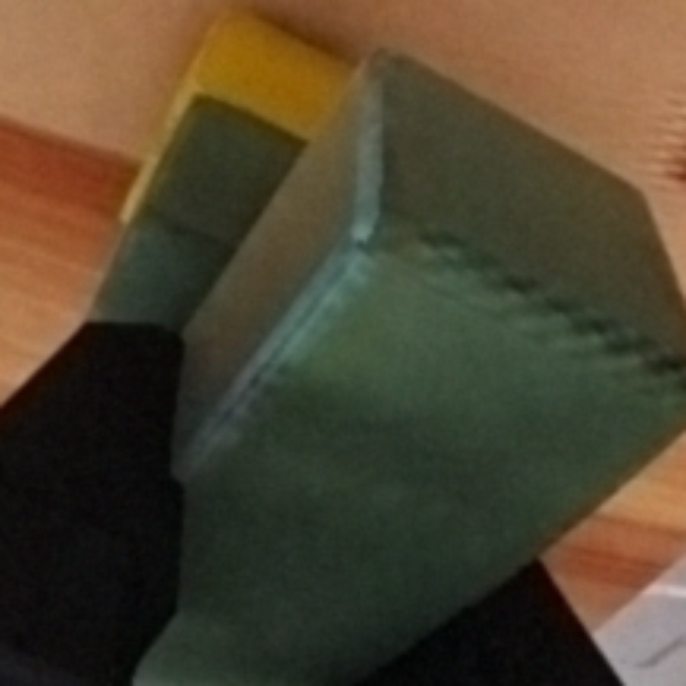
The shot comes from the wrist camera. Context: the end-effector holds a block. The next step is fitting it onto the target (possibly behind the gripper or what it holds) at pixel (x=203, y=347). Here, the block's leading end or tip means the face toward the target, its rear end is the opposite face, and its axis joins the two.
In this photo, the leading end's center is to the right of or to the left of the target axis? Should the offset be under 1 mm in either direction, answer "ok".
right
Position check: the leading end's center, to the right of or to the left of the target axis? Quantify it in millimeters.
10.9 mm right
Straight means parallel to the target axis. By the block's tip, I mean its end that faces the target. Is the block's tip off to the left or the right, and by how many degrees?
The left, 3°
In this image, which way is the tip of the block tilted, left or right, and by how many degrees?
Left, 3 degrees
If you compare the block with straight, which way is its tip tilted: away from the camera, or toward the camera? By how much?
Away from the camera, 5 degrees
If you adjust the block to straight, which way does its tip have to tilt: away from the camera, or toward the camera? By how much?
Toward the camera, 5 degrees
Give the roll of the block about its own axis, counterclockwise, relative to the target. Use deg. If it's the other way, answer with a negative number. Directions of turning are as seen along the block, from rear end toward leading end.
-8
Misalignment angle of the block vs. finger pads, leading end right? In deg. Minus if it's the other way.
0
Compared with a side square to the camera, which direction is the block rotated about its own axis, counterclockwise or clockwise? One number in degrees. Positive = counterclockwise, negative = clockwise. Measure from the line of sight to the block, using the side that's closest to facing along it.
-24
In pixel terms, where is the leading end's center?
[284, 412]
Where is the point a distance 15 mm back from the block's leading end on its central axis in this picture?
[269, 516]
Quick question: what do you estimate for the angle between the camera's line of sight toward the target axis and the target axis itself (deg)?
48
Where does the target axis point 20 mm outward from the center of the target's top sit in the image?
[159, 479]
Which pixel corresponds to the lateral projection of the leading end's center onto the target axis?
[187, 395]
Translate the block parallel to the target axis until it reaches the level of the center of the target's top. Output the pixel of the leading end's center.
[295, 362]
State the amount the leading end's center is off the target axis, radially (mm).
11.1
